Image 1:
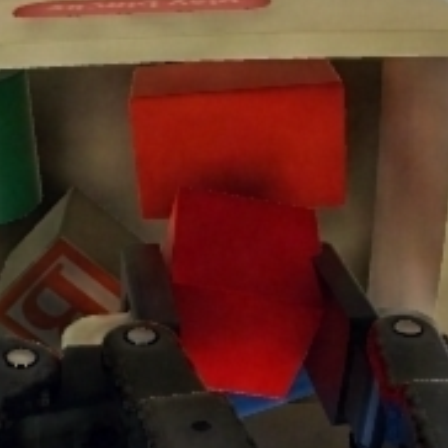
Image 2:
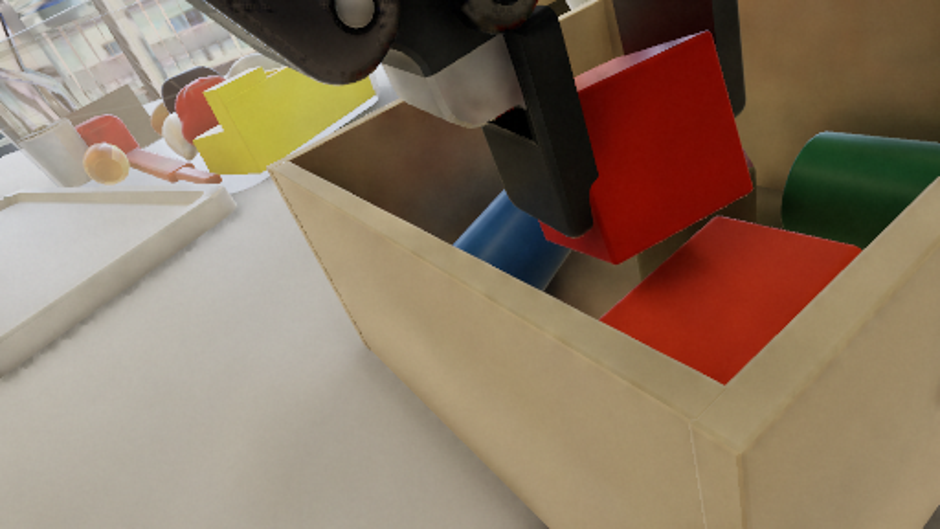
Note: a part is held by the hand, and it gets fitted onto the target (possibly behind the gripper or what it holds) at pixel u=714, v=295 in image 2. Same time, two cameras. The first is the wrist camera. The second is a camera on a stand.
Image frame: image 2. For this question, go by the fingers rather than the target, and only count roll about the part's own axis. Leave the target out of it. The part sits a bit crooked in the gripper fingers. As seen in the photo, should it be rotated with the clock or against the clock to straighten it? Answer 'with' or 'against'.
against
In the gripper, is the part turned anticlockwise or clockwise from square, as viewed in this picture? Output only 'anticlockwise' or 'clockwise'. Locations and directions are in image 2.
clockwise
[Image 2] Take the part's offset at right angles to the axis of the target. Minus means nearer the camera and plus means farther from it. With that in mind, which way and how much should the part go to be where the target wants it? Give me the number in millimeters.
-13.2 mm
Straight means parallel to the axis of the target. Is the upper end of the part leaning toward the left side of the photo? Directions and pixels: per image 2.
Yes
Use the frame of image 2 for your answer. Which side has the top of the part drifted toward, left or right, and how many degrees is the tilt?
Left, 9°
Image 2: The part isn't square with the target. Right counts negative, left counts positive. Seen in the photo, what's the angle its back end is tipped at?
9°
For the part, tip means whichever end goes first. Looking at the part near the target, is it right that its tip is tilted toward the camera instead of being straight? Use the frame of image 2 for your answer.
Yes
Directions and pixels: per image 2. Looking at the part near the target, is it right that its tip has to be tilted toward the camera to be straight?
No
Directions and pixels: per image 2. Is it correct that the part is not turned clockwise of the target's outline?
No
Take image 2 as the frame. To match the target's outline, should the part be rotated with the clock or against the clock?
against
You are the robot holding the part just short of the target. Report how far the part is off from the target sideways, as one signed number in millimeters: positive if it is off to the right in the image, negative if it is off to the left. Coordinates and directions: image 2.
-11.0 mm
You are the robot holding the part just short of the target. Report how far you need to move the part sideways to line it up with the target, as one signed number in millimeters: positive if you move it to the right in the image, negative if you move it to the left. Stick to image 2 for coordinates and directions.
+11.0 mm
